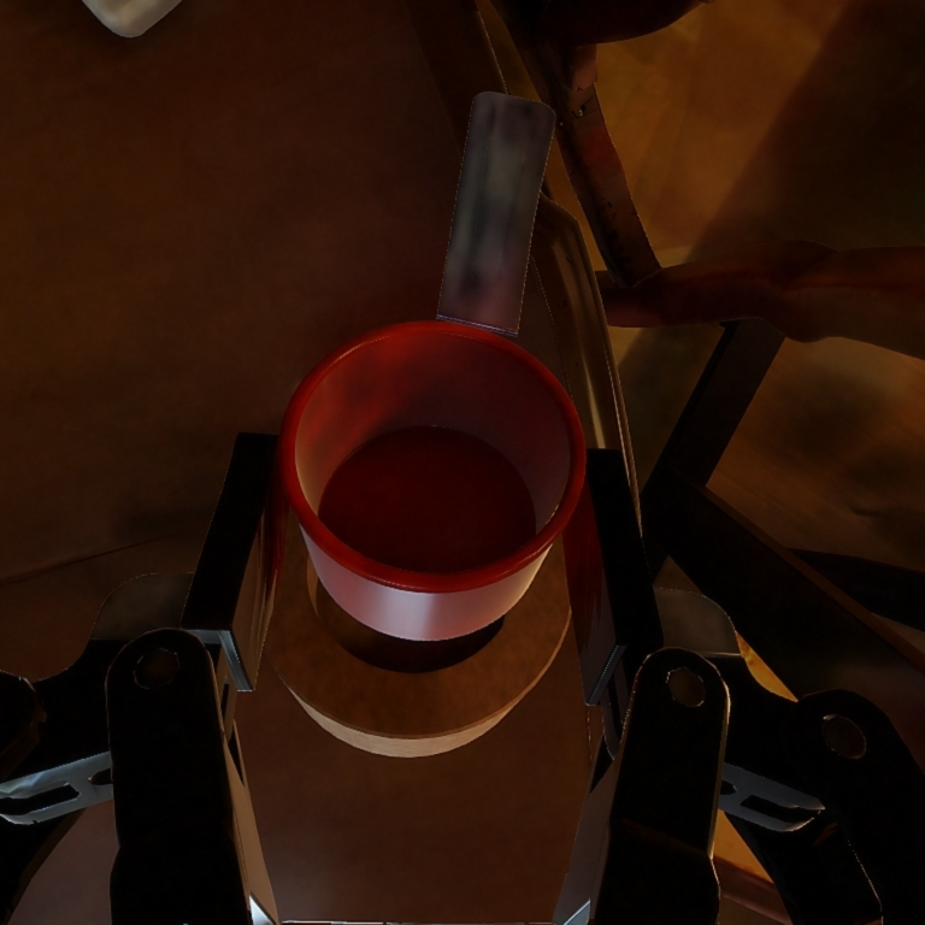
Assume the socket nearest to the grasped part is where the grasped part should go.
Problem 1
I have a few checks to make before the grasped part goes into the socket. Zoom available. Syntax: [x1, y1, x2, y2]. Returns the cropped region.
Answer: [210, 320, 680, 790]
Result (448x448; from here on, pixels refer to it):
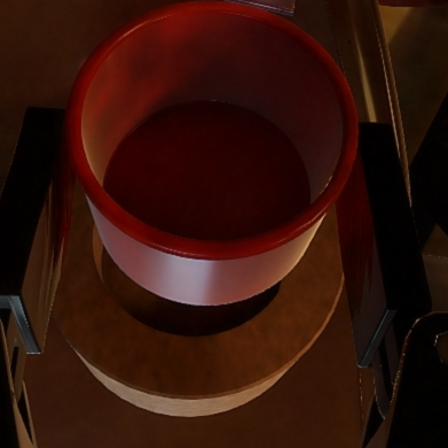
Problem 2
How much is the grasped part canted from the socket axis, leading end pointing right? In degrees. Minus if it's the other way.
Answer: 0
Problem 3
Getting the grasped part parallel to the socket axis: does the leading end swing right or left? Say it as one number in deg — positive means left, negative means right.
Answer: 0
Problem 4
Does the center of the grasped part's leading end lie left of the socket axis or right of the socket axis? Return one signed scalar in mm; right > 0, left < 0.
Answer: 2.0
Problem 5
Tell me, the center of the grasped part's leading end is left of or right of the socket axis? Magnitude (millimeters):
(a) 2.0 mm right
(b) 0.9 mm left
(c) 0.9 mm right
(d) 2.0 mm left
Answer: a
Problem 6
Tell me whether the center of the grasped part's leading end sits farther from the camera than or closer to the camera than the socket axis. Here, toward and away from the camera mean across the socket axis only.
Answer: farther
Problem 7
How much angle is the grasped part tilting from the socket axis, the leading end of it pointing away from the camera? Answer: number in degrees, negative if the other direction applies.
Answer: -1
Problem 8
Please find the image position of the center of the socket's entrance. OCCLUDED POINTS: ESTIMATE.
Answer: (195, 232)
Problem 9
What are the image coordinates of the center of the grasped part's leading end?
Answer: (207, 194)
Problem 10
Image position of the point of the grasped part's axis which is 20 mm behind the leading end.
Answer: (210, 153)
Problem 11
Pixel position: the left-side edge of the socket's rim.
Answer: (93, 224)
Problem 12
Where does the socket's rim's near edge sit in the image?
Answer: (185, 336)
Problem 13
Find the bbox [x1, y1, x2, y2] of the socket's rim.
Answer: [92, 143, 294, 335]
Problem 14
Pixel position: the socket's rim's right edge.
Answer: (294, 241)
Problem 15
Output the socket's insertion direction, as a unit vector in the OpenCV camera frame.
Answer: [-0.08, 0.46, 0.88]
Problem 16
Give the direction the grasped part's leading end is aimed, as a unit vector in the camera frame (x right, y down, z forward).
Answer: [-0.08, 0.48, 0.88]
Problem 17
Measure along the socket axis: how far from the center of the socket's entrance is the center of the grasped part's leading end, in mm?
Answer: 23.4 mm
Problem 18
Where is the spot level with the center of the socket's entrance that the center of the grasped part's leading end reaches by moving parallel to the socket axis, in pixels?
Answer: (203, 230)
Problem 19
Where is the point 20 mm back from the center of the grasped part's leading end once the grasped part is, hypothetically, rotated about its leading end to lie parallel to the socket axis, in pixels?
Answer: (211, 155)
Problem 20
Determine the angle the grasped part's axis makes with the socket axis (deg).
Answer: 1
